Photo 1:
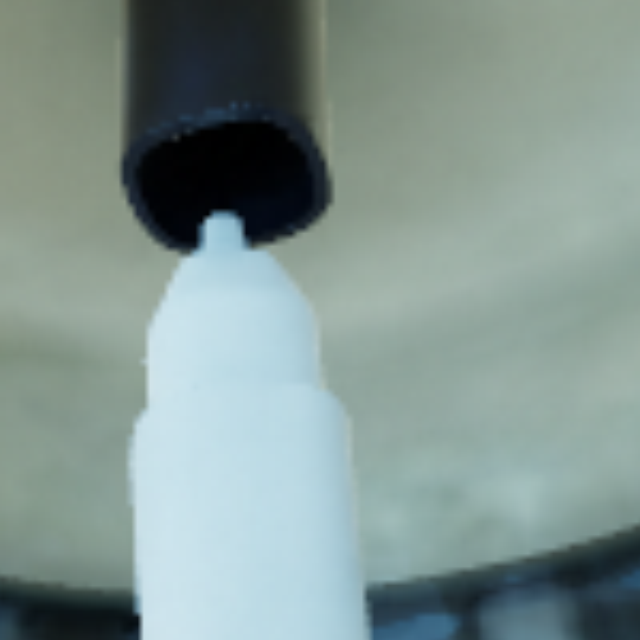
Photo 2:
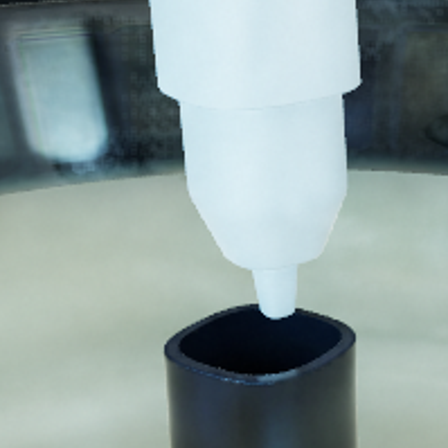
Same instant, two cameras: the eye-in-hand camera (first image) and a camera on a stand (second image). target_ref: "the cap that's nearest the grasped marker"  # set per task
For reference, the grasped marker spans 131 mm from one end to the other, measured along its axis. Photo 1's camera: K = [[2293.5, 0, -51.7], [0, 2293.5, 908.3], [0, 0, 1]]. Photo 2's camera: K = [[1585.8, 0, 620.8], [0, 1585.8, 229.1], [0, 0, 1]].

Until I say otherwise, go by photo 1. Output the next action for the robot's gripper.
Swing the grasped marker's tail end 2 degrees left, pivoting on its leading end. Move the grasped marker 0.19 cm towards the camera. Then push it straight in.

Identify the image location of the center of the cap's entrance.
(226,184)

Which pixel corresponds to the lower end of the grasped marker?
(221,220)

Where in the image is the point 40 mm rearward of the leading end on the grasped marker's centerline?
(249,597)

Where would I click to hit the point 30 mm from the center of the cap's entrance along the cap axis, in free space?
(233,464)

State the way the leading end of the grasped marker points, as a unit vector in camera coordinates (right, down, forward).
[-0.01, -0.90, 0.43]

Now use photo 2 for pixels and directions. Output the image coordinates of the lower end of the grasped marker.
(278,317)

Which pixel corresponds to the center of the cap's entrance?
(261,340)

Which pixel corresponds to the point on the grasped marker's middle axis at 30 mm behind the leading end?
(256,36)

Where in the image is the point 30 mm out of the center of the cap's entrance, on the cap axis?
(249,63)

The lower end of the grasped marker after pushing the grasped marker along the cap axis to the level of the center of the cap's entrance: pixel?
(279,337)

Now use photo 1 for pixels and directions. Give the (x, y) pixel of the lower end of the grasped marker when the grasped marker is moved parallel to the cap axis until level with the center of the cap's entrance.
(220,199)

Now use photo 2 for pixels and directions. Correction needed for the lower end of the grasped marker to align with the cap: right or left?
left

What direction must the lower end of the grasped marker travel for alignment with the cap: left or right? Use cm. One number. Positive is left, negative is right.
0.19
